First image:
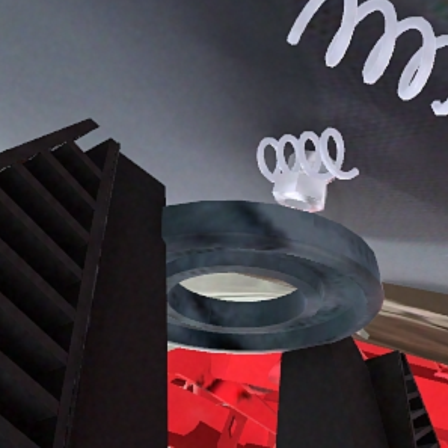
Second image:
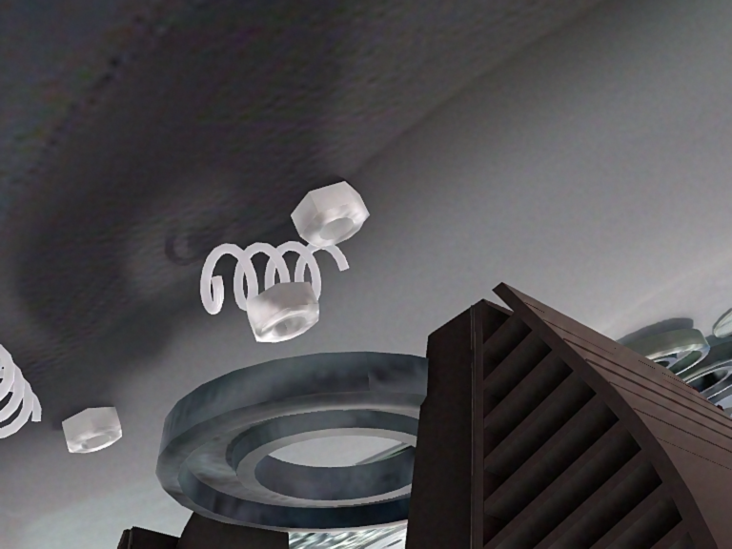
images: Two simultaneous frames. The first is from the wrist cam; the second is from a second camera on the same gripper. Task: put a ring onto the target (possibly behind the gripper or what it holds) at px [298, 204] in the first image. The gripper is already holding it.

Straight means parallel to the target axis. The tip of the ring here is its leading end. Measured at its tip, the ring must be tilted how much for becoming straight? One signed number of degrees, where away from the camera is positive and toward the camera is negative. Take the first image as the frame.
-17°
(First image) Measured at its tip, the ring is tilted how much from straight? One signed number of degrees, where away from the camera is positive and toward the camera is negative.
+17°
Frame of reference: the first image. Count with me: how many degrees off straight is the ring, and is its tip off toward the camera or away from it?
17 degrees, away from the camera.
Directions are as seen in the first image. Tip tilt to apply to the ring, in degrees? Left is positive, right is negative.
-10°
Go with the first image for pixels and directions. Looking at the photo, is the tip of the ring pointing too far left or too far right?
It's pointing too far left.
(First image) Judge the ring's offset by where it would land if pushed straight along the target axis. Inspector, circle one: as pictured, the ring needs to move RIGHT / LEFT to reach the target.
Right
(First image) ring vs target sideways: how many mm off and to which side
7.2 mm, left
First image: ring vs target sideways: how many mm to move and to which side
7.2 mm, right
